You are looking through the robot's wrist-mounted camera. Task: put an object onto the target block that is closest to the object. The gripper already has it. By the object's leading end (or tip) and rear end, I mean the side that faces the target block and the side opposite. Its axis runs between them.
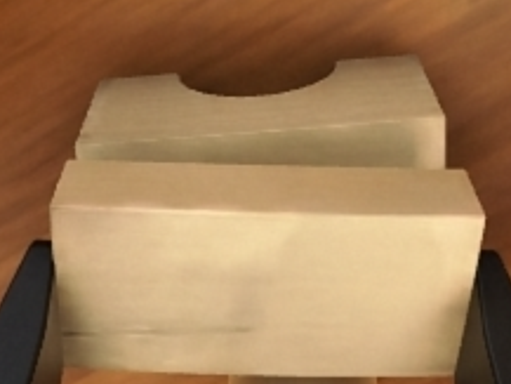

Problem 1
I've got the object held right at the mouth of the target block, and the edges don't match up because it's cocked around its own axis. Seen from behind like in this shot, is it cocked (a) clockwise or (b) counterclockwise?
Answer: a
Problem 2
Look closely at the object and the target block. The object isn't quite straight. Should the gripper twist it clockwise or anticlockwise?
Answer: anticlockwise
